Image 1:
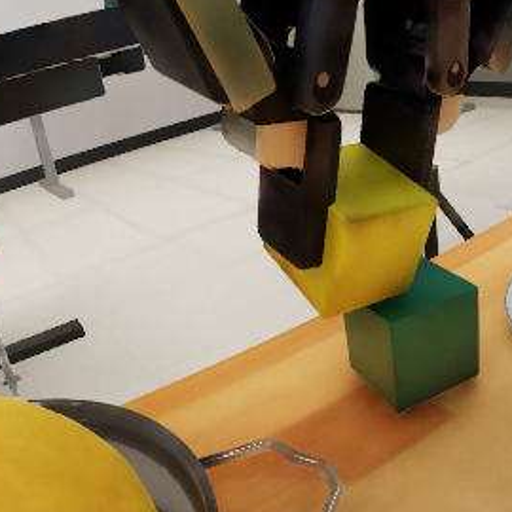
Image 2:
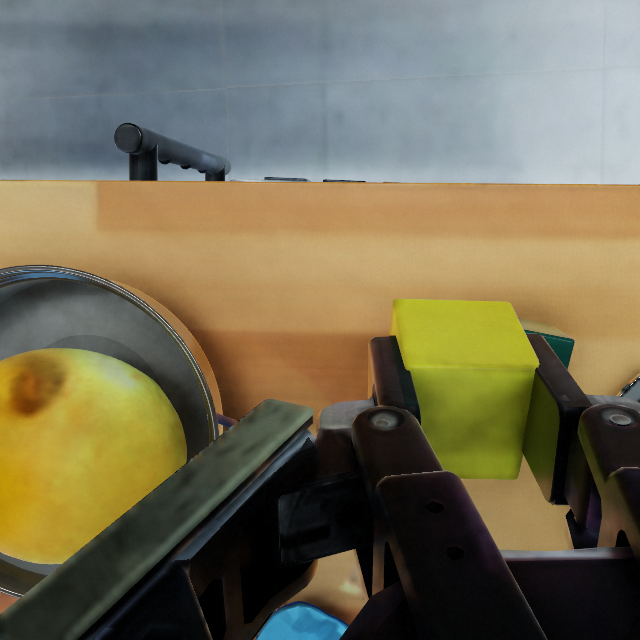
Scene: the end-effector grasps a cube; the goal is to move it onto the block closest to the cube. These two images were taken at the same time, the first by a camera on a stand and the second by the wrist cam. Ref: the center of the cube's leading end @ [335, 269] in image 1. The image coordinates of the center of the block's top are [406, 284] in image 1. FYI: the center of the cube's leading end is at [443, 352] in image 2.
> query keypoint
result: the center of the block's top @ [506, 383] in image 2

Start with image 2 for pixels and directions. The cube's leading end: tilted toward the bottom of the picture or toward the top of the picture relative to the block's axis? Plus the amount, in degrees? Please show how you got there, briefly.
Leading end at [443, 352]
20 mm back along its center line: [457, 401]
If it were straight, that would be at [450, 369]
The difference has a component of 33.7 px toward the bottom of the picture
At about 4.35 px/mm, that's 33.7 / 4.35 = 7.7 mm
Its rear end leans asin(7.7 / 20) = 23° that way, so its leading end points toward the top of the picture
=> 23° up

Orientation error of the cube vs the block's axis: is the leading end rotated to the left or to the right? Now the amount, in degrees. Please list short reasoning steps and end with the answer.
Leading end at [443, 352]
20 mm back along its center line: [457, 401]
If it were straight, that would be at [450, 369]
The difference has a component of 9.0 px to the right
At about 4.51 px/mm, that's 9.0 / 4.51 = 2.0 mm
Its rear end leans asin(2.0 / 20) = 6° that way, so its leading end points to the left
=> 6° left

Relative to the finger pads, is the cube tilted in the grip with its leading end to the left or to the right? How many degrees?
0°

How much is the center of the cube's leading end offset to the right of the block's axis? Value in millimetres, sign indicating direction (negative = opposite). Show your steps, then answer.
Leading end at [443, 352], block at [506, 383]
Gap along the axis ≈ 8.9 mm
Pushed straight on, it lands at [441, 346]
Its miss has a component of 65.9 px to the left
Scale that way ≈ 3.87 px/mm
Offset = 65.9 / 3.87 = 17.0 mm
=> -17.0

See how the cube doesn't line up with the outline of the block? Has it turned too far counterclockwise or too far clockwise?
counterclockwise

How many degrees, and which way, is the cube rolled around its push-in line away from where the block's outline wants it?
8° counterclockwise.

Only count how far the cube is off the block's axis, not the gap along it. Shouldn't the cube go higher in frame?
No

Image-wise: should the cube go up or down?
Down

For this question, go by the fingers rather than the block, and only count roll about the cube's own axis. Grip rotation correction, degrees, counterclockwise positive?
+3°

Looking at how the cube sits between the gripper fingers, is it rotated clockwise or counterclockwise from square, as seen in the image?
Clockwise
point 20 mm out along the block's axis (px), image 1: [400, 217]
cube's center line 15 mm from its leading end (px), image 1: [346, 224]
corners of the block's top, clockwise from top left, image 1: [336, 282], [419, 253], [481, 285], [390, 323]
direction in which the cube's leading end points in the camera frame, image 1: [-0.08, 0.81, 0.58]
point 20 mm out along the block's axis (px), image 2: [519, 402]
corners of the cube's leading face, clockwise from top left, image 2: [392, 297], [511, 300], [490, 403], [382, 401]
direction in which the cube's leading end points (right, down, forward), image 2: [-0.01, -0.51, 0.86]
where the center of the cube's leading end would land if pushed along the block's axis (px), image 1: [339, 298]
